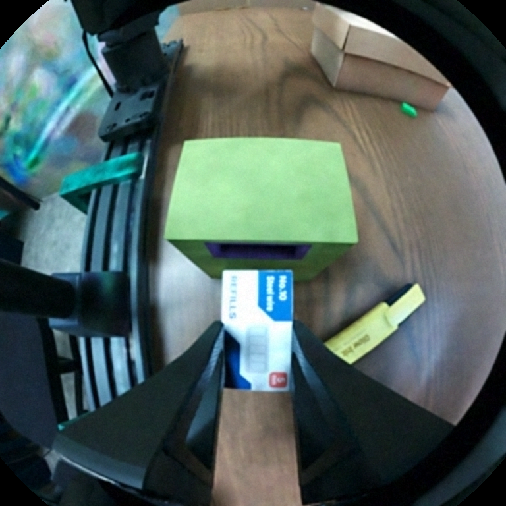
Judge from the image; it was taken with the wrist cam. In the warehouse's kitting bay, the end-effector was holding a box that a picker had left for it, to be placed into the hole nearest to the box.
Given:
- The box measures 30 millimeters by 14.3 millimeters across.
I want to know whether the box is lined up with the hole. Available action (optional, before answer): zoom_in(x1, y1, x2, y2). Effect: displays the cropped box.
zoom_in(180, 200, 390, 410)
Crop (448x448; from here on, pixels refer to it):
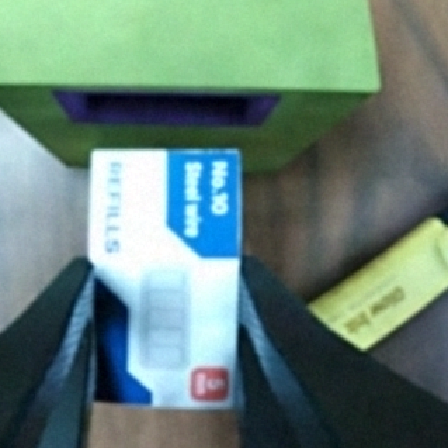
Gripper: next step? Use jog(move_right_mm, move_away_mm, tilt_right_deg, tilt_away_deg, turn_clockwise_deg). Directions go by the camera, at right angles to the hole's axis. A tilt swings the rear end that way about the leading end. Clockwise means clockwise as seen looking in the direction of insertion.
jog(-0.5, -12.8, -1, -3, 5)
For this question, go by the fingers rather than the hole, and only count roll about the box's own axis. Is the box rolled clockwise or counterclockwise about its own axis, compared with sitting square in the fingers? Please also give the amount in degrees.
6.7° counterclockwise
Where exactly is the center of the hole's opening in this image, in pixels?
(166, 110)
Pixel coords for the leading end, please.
(167, 155)
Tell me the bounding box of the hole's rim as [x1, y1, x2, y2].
[67, 92, 265, 124]
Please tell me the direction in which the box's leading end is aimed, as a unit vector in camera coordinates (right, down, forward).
[0.02, -0.97, 0.23]
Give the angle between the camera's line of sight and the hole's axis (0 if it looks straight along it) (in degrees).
73.4
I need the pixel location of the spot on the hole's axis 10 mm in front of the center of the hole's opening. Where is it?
(165, 161)
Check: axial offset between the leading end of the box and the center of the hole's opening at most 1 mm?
no
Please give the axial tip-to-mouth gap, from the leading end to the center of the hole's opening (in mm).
6
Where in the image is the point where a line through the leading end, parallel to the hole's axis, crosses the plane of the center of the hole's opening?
(168, 127)
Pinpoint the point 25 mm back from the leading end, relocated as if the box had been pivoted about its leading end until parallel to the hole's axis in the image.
(164, 272)
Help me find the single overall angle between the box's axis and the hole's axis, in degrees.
3.4
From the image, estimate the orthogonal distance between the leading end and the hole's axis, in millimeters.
13
